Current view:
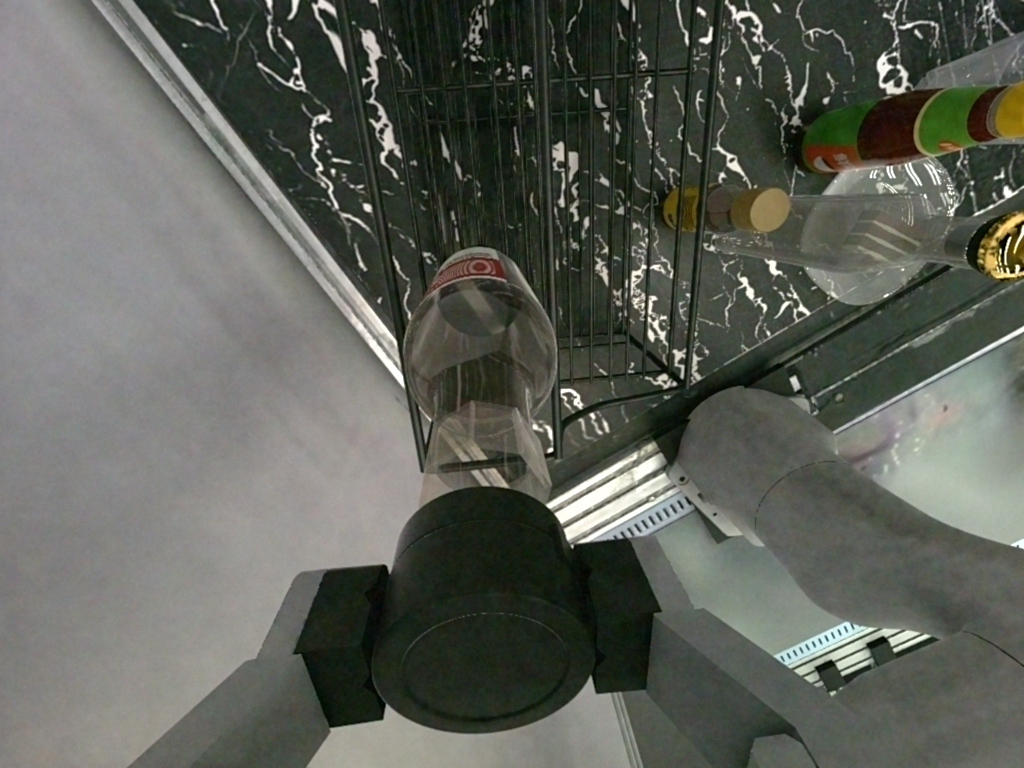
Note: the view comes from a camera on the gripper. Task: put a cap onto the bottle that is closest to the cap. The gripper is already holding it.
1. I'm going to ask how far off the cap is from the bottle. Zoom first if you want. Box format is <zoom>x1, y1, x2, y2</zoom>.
<zoom>260, 348, 680, 768</zoom>
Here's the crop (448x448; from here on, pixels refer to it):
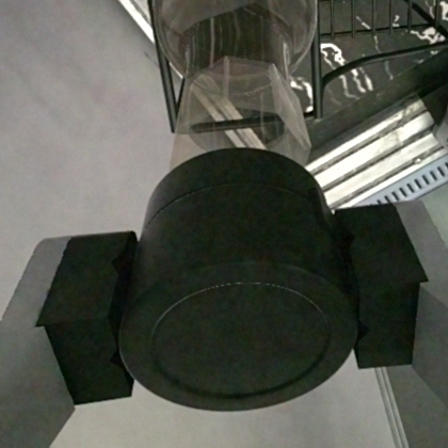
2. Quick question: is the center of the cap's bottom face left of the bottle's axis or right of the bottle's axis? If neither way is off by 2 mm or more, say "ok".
ok
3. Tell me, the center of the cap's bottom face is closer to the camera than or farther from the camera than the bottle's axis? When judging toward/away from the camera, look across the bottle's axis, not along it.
farther
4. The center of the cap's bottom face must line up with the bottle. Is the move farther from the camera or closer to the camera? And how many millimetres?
closer, 4.5 mm
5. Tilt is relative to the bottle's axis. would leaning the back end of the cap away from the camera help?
no
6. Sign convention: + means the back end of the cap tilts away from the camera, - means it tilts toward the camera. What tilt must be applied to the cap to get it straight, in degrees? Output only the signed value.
-2
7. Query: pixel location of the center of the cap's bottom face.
(237, 218)
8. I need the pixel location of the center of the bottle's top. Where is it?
(239, 161)
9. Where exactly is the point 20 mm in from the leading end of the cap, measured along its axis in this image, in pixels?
(240, 324)
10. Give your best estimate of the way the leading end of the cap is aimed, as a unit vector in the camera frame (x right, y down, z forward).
[-0.08, -0.42, 0.90]
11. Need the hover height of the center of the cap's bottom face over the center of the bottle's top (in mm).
10.8 mm
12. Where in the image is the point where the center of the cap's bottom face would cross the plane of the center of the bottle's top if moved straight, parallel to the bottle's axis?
(237, 179)
